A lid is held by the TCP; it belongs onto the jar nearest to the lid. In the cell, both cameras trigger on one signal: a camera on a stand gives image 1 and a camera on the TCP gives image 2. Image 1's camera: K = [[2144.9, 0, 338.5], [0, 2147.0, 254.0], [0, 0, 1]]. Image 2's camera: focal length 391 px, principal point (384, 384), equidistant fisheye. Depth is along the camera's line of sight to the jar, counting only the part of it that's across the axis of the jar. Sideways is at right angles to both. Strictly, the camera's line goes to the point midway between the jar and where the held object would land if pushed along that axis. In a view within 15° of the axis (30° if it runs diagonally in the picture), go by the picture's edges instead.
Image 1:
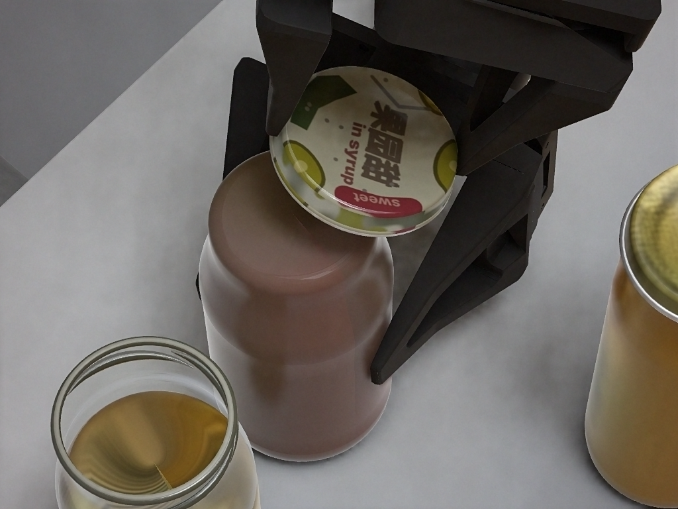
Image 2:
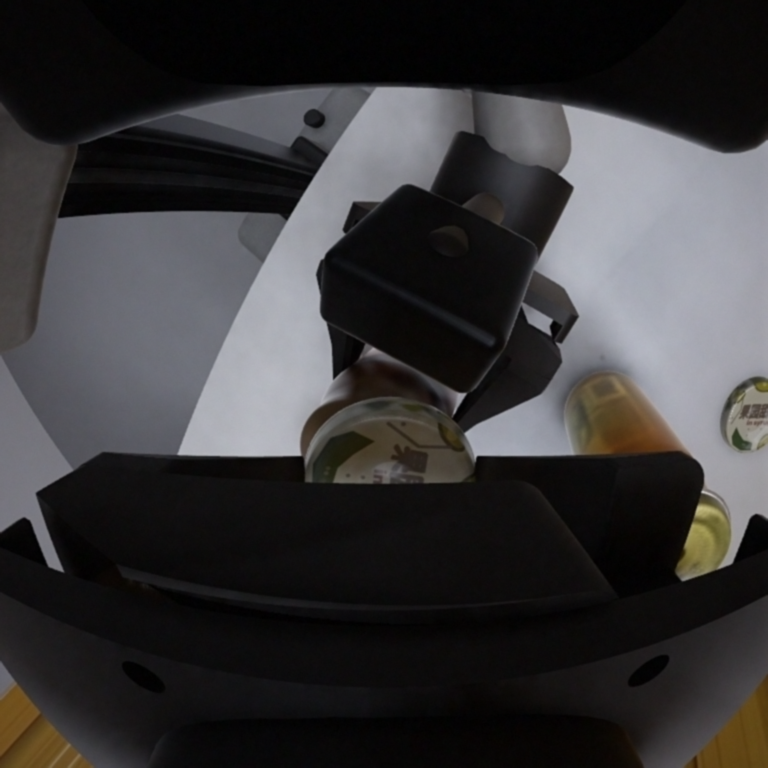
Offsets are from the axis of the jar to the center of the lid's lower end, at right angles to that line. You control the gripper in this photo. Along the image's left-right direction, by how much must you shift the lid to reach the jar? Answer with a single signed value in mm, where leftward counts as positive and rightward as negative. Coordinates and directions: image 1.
+21.6 mm
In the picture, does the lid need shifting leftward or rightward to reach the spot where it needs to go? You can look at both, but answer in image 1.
It needs shifting leftward.
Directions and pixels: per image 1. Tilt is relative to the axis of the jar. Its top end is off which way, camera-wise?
Away from the camera.
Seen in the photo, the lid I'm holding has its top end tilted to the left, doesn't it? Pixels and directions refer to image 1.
No
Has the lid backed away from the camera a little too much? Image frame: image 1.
Yes
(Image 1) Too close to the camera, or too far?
Too far.
